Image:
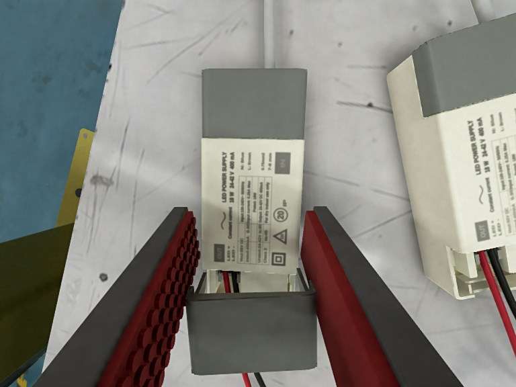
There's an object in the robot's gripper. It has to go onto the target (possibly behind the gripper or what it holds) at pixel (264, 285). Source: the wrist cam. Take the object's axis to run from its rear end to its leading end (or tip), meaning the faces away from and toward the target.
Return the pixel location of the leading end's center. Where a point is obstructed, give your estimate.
(253, 297)
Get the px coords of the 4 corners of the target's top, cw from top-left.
(240, 269), (288, 271), (287, 300), (240, 298)
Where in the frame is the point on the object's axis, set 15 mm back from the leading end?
(252, 327)
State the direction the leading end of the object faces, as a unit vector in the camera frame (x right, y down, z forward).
[-0.02, -0.13, 0.99]
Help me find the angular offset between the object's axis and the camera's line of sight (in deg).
33°
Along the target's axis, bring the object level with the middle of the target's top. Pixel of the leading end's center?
(255, 283)
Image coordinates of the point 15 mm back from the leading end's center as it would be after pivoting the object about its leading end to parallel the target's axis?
(248, 326)
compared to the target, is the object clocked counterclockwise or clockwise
counterclockwise
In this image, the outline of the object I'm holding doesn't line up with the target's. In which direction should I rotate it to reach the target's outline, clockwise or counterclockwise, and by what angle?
Clockwise, 3°.
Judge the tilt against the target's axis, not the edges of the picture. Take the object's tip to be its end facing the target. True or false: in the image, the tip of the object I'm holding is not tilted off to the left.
False
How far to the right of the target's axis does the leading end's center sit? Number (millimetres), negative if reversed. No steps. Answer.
-3.8
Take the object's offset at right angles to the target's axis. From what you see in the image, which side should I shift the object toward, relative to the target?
The right
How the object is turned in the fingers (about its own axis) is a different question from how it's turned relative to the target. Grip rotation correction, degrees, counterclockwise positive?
-2°
